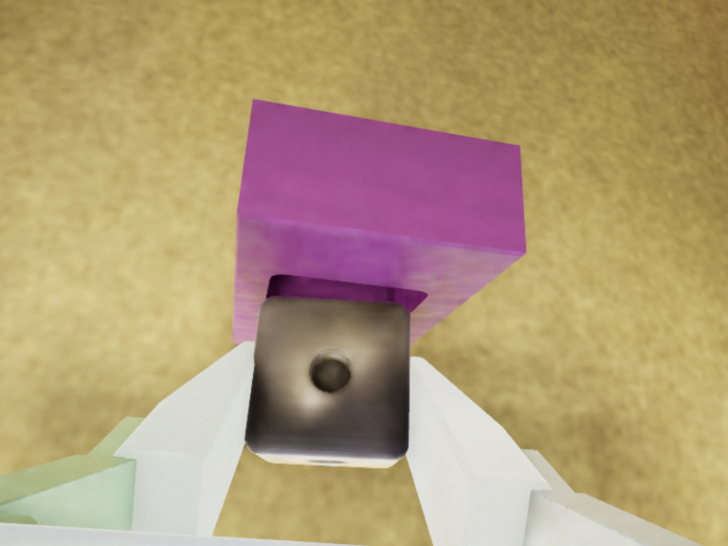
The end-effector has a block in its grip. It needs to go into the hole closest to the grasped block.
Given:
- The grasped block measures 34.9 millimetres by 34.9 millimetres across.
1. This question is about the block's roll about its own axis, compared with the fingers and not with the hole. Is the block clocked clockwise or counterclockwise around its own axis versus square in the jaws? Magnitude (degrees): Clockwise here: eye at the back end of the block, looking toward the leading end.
Counterclockwise, 4 degrees
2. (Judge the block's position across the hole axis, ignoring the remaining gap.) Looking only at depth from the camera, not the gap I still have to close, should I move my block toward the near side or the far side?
Toward the near side.
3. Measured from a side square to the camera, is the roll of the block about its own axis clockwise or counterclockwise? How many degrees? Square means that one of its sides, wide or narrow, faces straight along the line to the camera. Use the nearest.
Counterclockwise, 2 degrees
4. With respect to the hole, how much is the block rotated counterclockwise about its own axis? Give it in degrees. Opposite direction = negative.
11
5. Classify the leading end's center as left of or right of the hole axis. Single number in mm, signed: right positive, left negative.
-0.5
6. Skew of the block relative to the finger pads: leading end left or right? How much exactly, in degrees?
Left, 1 degree
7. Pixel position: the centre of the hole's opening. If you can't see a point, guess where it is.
(339, 306)
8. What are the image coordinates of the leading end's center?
(336, 318)
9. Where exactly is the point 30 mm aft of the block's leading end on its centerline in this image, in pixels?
(328, 440)
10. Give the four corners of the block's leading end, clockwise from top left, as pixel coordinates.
(261, 291), (409, 299), (396, 339), (277, 333)
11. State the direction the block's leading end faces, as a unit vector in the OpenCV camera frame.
[0.04, -0.93, 0.37]
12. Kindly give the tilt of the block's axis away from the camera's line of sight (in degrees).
73 degrees
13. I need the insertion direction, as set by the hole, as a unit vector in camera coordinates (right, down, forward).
[0.05, -0.93, 0.36]
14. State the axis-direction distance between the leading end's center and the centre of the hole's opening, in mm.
2.5 mm
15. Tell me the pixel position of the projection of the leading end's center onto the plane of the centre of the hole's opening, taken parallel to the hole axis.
(337, 308)
